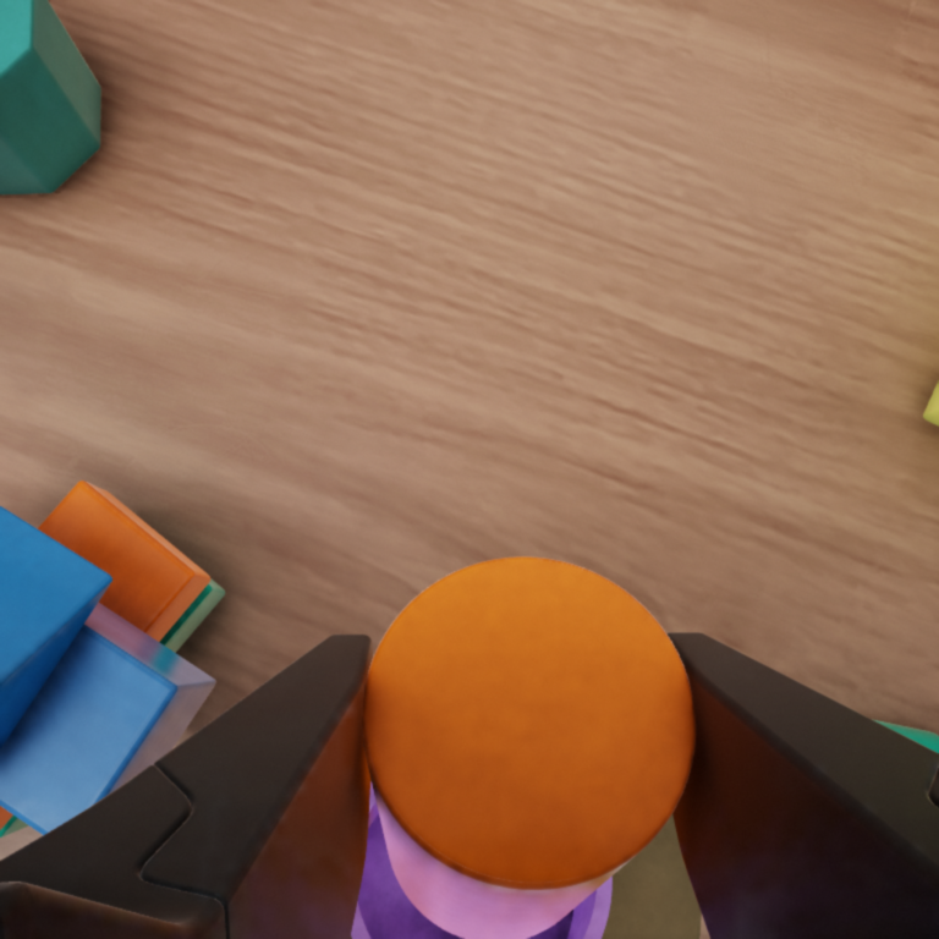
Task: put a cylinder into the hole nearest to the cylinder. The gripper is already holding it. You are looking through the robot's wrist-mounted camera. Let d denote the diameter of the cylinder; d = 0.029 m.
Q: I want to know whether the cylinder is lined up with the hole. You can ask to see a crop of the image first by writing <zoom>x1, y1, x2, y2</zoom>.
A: <zoom>170, 459, 650, 939</zoom>
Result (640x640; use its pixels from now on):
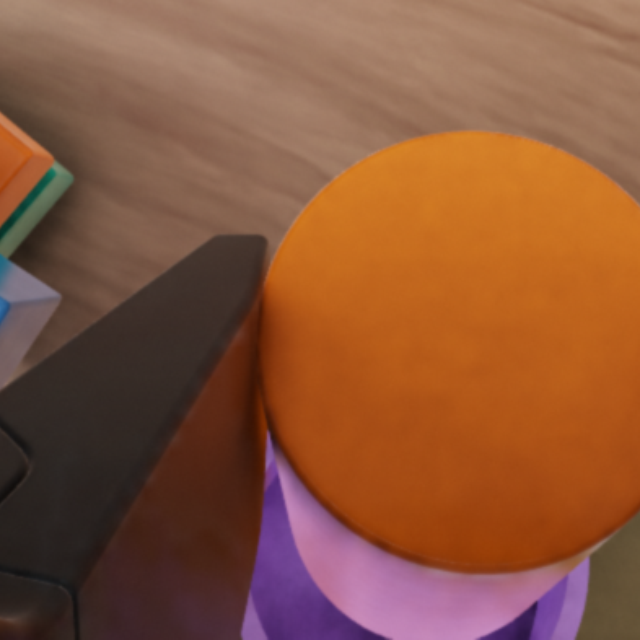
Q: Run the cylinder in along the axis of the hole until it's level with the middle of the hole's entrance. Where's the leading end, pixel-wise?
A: [423, 502]
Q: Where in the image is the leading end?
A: [430, 490]
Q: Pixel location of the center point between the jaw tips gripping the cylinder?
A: [433, 301]
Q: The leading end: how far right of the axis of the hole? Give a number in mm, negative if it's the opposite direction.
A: +1.5
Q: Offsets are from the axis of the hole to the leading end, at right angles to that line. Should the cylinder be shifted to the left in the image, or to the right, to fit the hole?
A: It should be shifted to the left.
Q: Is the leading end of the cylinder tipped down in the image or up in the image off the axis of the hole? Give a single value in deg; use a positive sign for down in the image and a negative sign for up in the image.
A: -3
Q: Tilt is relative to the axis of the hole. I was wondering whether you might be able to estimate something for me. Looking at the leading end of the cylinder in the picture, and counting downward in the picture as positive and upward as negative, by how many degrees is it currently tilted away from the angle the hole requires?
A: -3°
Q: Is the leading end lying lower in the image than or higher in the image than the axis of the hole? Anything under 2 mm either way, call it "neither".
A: higher
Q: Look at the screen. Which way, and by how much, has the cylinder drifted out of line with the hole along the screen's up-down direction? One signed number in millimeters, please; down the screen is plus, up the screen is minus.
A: -4.5 mm
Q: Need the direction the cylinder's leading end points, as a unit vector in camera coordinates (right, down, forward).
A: [-0.03, 0.46, 0.89]
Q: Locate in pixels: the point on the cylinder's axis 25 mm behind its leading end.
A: [446, 441]
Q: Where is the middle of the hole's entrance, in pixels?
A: [409, 547]
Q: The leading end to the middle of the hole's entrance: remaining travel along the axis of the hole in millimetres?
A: Unclear from nearly end-on: probably 0 to 13 mm. A side view would help.
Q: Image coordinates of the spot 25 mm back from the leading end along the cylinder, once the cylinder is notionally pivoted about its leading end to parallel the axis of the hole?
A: [472, 427]
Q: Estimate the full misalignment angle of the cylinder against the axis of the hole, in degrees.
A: 6
